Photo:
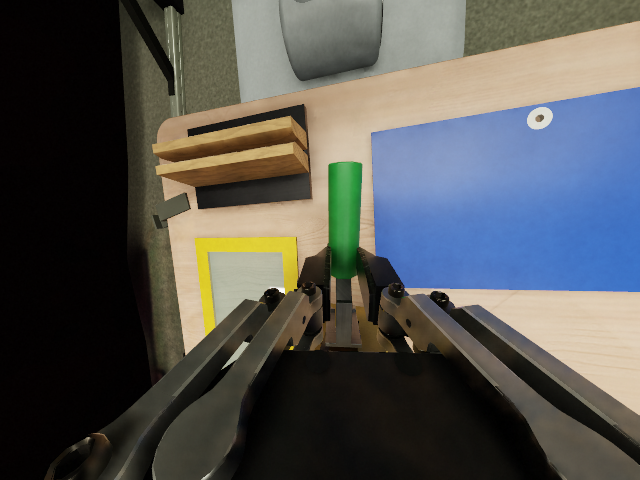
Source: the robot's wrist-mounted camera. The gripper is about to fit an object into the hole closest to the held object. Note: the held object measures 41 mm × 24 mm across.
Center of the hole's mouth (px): (341, 333)
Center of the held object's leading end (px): (342, 325)
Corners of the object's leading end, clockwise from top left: (327, 308), (354, 309), (361, 348), (325, 346)
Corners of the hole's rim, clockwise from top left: (330, 317), (358, 320), (357, 356), (319, 350)
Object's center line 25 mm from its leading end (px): (342, 296)
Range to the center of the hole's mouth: 16.0 cm
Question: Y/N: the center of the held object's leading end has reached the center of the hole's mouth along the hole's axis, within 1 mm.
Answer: No
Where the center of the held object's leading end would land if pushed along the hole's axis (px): (341, 333)
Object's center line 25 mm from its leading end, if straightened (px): (342, 294)
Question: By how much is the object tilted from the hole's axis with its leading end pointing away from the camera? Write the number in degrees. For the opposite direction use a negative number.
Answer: 8
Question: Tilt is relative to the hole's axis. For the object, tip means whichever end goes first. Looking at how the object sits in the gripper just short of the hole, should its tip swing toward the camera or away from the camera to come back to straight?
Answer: Its tip should swing 8° toward the camera.
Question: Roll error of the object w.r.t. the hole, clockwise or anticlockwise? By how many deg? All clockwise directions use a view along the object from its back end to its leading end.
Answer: 9° anticlockwise
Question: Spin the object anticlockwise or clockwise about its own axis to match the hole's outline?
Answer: Clockwise
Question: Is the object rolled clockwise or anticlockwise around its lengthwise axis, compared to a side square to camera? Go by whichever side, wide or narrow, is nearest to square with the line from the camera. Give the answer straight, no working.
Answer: Anticlockwise
